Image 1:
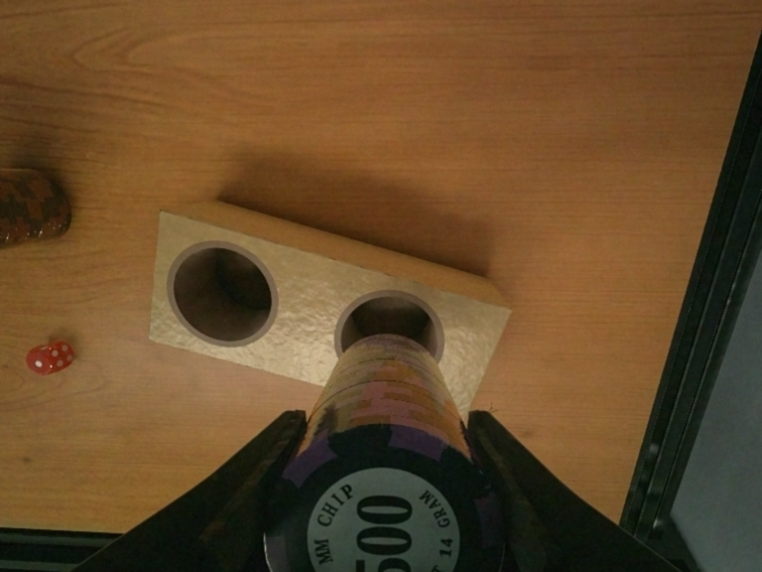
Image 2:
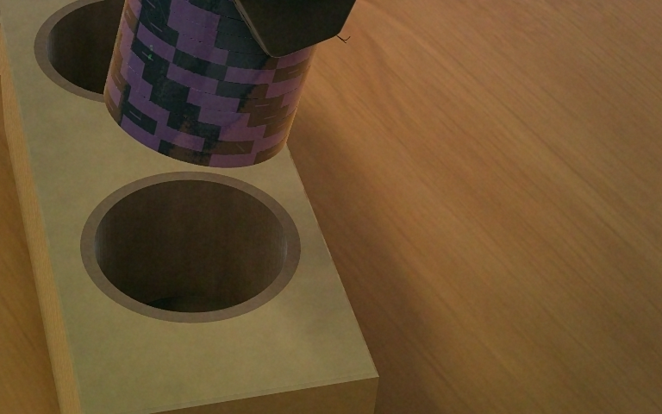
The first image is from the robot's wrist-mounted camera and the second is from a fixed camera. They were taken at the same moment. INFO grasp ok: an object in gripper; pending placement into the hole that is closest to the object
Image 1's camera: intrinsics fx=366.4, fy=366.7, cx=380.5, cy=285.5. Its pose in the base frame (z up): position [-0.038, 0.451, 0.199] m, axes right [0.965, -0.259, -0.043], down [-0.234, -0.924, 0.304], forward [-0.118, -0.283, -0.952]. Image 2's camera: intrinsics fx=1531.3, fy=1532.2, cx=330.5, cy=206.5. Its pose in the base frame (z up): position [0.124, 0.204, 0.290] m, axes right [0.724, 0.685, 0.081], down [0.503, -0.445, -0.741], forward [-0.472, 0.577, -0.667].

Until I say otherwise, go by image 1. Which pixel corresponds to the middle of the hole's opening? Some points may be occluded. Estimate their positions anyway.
(388, 342)

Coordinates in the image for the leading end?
(386, 389)

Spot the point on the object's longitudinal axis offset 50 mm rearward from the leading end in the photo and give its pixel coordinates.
(384, 473)

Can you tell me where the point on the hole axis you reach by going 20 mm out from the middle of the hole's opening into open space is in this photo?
(387, 364)

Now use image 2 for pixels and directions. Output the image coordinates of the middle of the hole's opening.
(191, 243)

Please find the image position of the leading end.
(197, 110)

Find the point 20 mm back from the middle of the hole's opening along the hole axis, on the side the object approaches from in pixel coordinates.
(192, 176)

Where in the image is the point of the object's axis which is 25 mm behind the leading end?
(225, 10)

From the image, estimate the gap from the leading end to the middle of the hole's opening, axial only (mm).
38.2 mm

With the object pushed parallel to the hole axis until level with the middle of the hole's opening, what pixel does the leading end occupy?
(193, 242)

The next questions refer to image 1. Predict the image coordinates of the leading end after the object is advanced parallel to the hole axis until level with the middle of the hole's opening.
(388, 341)

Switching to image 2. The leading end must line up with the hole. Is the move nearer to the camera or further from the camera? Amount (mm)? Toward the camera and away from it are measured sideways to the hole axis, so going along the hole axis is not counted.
Nearer, 0.3 mm

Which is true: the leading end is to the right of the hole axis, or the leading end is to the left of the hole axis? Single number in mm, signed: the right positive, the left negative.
+0.5

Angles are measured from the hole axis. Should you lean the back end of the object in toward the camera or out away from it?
toward

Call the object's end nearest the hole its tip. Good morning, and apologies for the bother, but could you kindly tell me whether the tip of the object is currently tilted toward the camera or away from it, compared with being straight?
Toward
